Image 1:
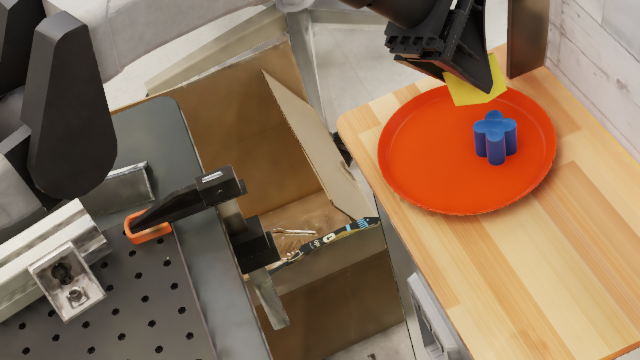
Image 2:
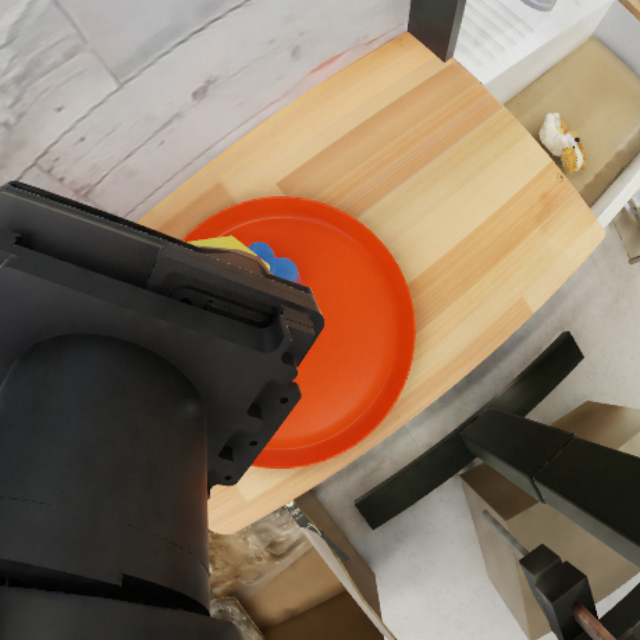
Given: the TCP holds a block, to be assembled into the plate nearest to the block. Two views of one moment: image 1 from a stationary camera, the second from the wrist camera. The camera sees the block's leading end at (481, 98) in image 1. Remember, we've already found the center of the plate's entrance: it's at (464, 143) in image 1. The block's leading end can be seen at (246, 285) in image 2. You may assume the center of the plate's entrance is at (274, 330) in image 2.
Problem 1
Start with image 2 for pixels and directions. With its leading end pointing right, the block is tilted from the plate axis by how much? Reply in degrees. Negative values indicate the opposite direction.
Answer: 20
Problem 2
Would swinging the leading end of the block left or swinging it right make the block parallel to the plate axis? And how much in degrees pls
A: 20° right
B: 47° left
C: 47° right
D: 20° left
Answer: D
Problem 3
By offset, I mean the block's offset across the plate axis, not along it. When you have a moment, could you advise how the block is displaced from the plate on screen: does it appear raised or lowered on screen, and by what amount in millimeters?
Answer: Raised, 20.3 mm
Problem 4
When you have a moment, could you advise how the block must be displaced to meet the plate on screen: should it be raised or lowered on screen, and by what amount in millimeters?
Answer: Lowered, 20.3 mm
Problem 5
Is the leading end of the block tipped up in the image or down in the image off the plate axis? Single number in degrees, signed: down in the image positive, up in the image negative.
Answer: -18
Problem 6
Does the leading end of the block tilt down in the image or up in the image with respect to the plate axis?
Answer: Up
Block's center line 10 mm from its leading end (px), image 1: (477, 89)
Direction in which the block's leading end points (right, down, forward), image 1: [0.40, 0.84, 0.37]
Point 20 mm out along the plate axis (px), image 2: (270, 328)
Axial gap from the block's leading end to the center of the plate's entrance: 62.0 mm
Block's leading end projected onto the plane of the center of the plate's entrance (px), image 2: (264, 300)
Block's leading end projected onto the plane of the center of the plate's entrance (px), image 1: (484, 139)
